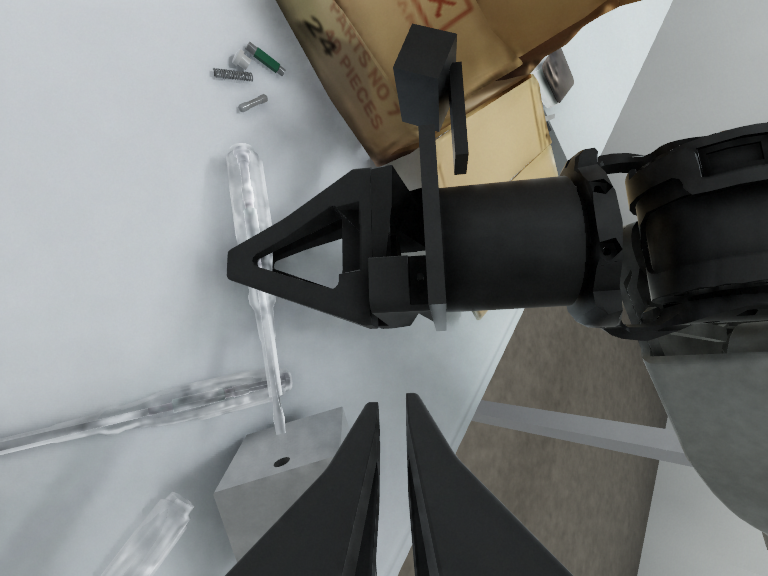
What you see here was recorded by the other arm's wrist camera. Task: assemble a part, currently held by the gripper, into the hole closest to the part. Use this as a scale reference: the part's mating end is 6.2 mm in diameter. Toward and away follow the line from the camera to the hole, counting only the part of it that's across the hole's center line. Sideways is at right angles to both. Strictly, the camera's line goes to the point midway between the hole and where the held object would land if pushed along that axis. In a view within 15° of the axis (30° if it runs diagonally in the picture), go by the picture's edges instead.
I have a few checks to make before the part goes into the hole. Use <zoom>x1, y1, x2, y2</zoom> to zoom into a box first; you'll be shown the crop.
<zoom>200, 370, 330, 500</zoom>
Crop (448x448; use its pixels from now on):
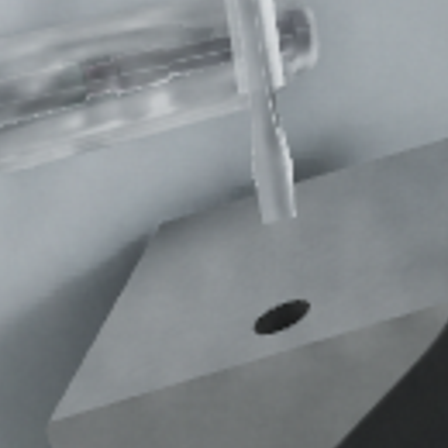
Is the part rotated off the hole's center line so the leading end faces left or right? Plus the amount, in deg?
Left, 10 deg
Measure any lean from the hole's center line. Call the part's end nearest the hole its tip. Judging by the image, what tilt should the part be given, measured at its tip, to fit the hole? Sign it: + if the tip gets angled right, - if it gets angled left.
10°
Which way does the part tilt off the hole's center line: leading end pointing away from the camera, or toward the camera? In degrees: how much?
Toward, 17 deg
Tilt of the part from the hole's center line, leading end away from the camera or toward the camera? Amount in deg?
Toward, 17 deg
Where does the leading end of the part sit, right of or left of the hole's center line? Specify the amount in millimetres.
Right, 3.4 mm
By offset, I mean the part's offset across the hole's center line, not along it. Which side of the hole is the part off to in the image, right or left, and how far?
Right, 3.4 mm
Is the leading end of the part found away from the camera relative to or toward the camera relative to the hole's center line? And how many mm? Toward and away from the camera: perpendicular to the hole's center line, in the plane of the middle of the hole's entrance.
Away, 5.6 mm
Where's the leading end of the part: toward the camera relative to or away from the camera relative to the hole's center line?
Away
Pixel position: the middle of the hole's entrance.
[281, 317]
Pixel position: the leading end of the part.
[279, 220]
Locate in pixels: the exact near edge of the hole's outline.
[285, 329]
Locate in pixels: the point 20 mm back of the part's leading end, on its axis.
[258, 65]
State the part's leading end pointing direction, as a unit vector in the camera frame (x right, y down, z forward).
[0.20, 0.95, -0.22]
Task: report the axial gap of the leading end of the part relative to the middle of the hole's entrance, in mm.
9.7 mm
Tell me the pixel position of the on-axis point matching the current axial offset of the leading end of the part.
[258, 246]
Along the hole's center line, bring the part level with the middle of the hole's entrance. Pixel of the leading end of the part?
[301, 288]
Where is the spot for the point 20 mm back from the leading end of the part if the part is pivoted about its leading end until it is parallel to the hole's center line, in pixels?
[233, 78]
